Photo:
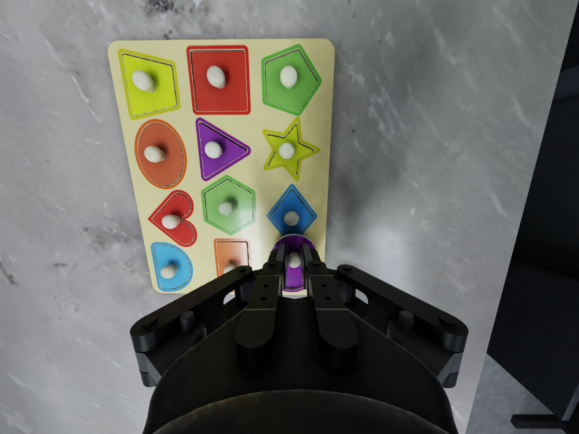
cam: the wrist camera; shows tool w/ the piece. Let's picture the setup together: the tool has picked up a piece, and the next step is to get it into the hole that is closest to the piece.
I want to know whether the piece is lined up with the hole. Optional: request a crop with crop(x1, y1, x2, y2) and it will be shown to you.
crop(230, 190, 360, 320)
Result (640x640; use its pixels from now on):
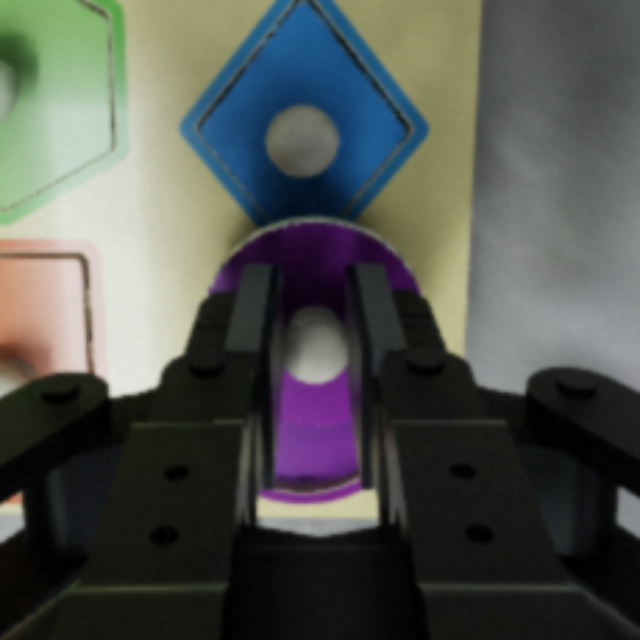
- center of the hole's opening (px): (302, 399)
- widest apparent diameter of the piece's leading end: 219 px
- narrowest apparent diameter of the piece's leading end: 200 px
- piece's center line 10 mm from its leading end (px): (314, 344)
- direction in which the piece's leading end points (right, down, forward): [0.03, -0.24, 0.97]
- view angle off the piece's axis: 26.3°
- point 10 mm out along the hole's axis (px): (302, 426)
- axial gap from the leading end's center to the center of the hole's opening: 6.8 mm
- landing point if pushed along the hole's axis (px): (314, 305)
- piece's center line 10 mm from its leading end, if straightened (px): (315, 343)
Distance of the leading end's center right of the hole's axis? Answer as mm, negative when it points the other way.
2.5
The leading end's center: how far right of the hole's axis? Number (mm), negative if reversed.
2.5
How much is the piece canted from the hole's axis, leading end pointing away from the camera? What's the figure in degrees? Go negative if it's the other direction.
-1.3
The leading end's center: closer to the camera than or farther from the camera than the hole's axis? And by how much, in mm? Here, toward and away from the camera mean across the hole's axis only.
21.0 mm closer
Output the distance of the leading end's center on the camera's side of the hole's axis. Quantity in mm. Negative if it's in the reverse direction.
21.0
